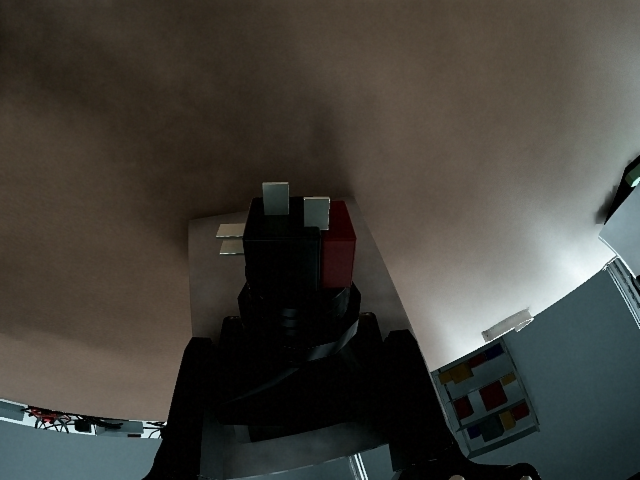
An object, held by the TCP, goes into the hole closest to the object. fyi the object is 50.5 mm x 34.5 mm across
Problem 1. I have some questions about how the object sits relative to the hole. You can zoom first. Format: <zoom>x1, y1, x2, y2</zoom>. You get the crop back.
<zoom>110, 100, 490, 480</zoom>
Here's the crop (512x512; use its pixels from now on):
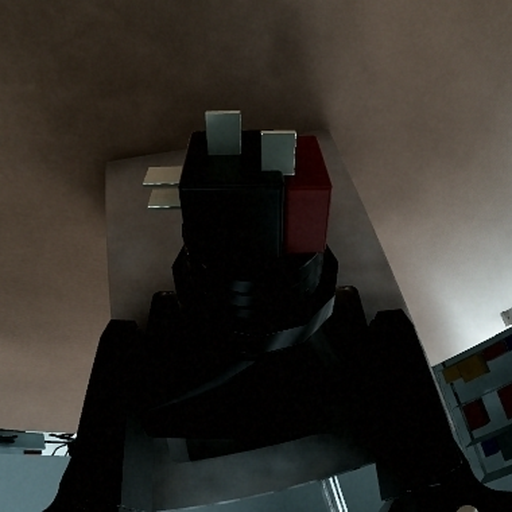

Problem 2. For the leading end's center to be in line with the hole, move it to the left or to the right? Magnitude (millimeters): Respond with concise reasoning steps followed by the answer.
Leading end at (258, 373), hole at (258, 378)
Gap along the axis ≈ 8.6 mm
Pushed straight in, it lands at (257, 380)
Its miss has a component of 0.3 px to the left
Scale that way ≈ 3.95 px/mm
Offset = 0.3 / 3.95 = 0.1 mm
=> Right, 0.1 mm

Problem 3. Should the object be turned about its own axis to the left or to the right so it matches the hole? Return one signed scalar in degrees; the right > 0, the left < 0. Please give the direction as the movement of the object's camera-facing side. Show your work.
Across its leading end, its midline runs from (152, 372) to (363, 365)
Matched to the hole, that would run from (152, 391) to (357, 349)
So it's rolled about 11° to the left
=> +11

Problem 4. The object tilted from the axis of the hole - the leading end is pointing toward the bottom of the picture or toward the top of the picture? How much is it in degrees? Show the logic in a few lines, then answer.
Leading end at (258, 373)
50 mm back along its center line: (253, 201)
If it were straight, that would be at (267, 288)
The difference has a component of 95.6 px toward the top of the picture
At about 6.17 px/mm, that's 95.6 / 6.17 = 15.5 mm
Its rear end leans asin(15.5 / 50) = 18° that way, so its leading end points toward the bottom of the picture
=> Down, 18°

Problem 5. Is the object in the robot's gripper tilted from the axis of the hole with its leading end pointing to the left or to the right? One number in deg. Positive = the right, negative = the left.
+3

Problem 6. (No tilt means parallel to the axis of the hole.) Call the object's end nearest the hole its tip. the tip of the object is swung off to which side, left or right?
right
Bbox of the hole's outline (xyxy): [149, 296, 374, 464]
